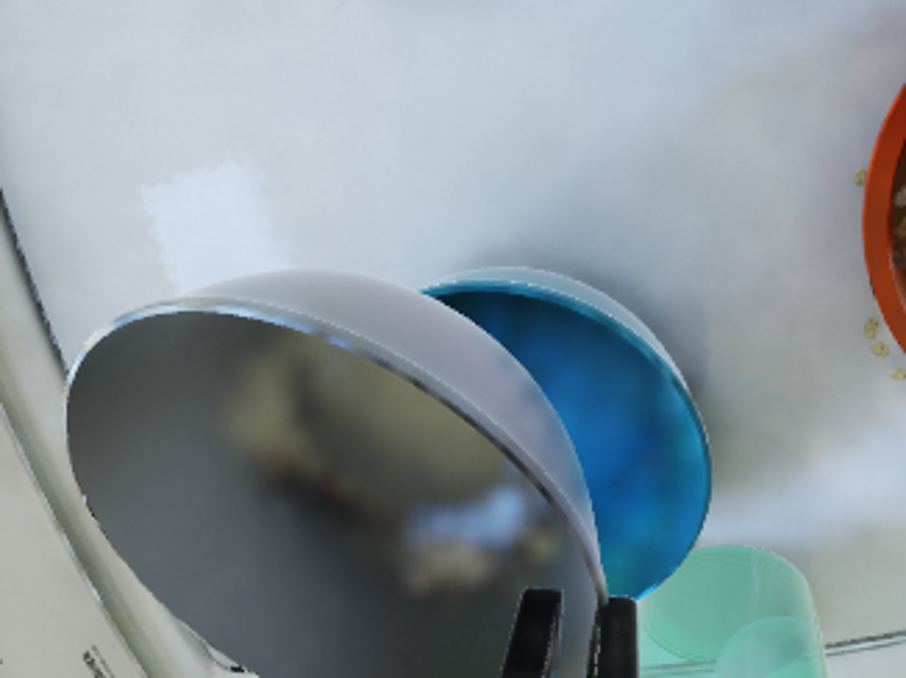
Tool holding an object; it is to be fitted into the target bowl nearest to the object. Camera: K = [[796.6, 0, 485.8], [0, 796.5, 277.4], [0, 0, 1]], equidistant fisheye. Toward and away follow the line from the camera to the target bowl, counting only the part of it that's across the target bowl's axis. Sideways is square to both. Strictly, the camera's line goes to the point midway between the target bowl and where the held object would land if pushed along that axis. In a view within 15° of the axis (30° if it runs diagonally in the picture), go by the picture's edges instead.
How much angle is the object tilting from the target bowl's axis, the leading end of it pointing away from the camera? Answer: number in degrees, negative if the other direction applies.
-9

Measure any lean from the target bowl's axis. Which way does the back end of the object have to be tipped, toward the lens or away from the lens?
Toward the lens

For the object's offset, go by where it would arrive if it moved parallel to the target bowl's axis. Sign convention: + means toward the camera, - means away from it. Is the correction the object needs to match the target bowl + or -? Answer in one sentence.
The correction is -.

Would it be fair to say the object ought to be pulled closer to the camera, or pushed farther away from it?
pushed

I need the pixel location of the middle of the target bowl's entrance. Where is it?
[503, 476]

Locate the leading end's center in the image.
[394, 416]

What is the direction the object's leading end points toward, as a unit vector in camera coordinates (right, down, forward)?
[0.28, -0.45, 0.85]

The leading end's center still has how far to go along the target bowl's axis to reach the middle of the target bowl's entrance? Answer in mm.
17.3 mm

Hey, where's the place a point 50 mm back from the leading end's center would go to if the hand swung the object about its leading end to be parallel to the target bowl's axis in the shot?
[311, 539]

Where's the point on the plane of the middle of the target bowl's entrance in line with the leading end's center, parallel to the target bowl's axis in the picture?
[415, 384]
